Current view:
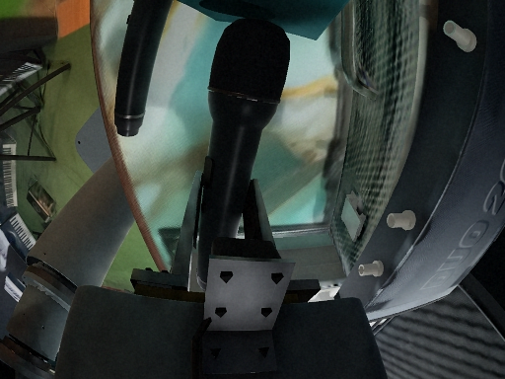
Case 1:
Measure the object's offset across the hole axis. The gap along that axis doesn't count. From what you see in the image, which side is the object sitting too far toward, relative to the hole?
The right
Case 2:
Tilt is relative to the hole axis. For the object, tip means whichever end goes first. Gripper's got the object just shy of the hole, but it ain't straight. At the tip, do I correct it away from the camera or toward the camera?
Toward
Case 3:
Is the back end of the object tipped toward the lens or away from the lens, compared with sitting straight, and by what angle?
Toward the lens, 5°
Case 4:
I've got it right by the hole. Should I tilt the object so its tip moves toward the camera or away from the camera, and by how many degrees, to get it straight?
Tip toward the camera, 5°
